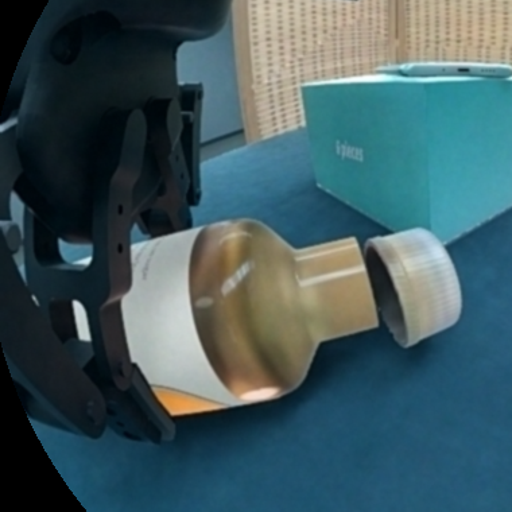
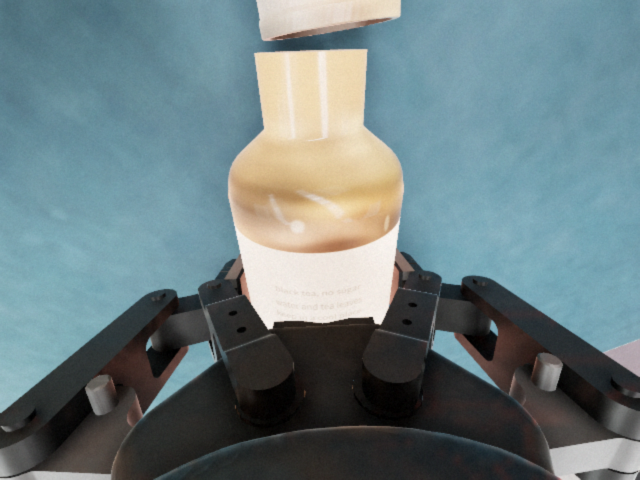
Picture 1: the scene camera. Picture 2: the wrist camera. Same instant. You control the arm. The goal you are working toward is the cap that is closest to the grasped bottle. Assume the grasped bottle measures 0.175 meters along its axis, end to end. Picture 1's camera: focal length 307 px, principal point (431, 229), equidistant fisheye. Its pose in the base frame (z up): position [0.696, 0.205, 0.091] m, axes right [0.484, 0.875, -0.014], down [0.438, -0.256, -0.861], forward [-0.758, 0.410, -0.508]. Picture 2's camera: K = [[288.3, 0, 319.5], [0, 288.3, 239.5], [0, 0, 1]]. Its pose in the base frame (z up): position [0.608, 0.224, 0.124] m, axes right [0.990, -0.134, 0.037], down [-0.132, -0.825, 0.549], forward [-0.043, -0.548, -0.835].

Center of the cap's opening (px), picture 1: (383, 294)
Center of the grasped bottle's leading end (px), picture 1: (365, 282)
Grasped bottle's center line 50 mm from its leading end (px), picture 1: (238, 312)
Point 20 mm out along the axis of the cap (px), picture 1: (331, 311)
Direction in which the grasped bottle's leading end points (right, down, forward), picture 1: [0.92, -0.22, 0.32]
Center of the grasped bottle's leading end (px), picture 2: (310, 51)
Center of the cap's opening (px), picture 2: (329, 29)
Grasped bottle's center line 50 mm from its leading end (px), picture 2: (316, 199)
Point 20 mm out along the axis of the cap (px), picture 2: (336, 101)
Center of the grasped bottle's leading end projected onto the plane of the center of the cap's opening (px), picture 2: (308, 32)
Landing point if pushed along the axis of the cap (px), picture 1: (376, 278)

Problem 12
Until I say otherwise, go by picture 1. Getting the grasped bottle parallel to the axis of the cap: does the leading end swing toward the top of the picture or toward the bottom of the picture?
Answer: Up

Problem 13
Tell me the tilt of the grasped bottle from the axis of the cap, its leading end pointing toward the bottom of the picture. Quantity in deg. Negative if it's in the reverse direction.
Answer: 4

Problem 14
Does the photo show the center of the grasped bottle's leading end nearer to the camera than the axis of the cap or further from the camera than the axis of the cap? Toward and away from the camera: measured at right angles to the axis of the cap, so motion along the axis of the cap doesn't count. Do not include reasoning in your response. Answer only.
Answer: Further

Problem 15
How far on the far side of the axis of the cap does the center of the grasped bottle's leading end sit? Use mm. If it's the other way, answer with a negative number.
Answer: 2.9

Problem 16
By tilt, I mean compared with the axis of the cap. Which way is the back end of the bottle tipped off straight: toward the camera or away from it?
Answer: The back end is tipped away from the camera.

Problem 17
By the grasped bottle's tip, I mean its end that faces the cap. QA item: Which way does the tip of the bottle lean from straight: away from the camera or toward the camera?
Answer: The tip leans 5° toward the camera.

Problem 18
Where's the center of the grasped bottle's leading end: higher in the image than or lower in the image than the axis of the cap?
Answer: Higher
